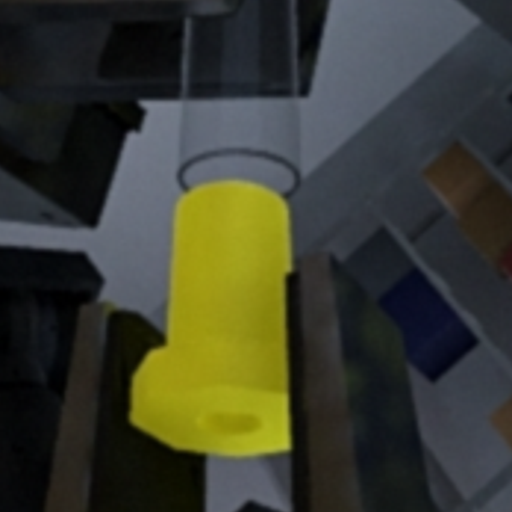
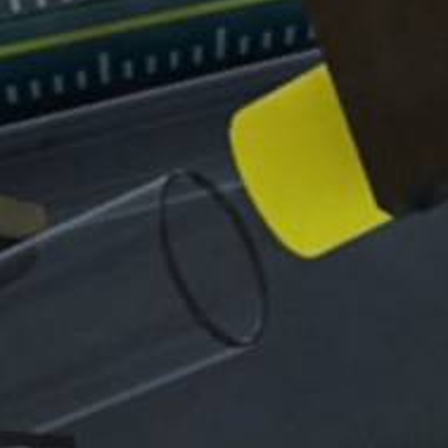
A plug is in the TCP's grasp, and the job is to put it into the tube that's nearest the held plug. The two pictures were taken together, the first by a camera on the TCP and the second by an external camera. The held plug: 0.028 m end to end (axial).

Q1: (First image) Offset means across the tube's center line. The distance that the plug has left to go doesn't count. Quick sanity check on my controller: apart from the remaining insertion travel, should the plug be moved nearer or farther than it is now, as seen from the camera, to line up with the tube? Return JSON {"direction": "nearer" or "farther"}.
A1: {"direction": "farther"}
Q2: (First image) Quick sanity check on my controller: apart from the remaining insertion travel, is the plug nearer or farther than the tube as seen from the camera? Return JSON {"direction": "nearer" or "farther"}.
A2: {"direction": "nearer"}
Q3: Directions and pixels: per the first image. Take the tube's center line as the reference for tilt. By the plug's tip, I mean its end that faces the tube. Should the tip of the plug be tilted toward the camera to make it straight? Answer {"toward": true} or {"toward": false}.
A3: {"toward": true}
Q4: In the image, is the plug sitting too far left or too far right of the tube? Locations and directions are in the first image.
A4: Left
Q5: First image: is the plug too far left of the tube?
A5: yes
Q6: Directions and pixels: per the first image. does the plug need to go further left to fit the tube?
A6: no
